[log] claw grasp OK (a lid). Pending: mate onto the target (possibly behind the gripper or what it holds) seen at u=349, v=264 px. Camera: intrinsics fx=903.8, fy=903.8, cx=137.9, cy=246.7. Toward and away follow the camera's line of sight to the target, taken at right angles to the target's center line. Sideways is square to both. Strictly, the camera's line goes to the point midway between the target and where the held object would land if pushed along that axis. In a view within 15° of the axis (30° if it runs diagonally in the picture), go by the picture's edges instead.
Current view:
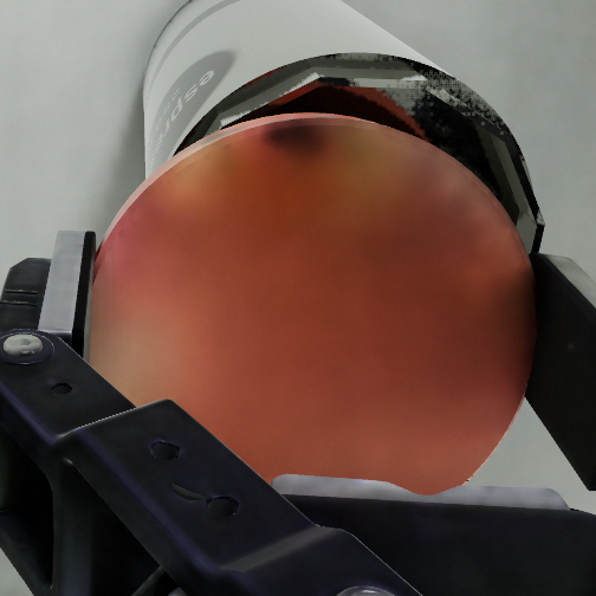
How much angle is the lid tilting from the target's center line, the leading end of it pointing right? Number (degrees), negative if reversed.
-4

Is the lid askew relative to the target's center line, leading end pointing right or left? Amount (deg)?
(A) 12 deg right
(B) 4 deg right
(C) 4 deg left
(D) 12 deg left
C

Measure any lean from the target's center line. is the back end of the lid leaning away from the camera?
no

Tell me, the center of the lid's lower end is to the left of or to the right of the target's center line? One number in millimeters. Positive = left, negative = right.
12.7

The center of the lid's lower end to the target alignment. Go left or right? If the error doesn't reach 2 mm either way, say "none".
Right

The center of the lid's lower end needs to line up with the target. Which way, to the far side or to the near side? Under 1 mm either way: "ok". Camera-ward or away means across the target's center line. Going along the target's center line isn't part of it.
Near side

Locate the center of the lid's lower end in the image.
(297, 328)

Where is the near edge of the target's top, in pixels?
(279, 93)

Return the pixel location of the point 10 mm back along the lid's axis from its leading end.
(309, 350)

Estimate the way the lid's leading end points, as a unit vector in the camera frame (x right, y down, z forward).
[-0.02, -0.28, 0.96]

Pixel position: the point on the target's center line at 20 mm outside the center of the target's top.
(375, 315)

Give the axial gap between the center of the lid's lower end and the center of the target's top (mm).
8.0 mm

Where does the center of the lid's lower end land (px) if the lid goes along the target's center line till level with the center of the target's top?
(290, 308)

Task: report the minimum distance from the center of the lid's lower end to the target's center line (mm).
13.3 mm
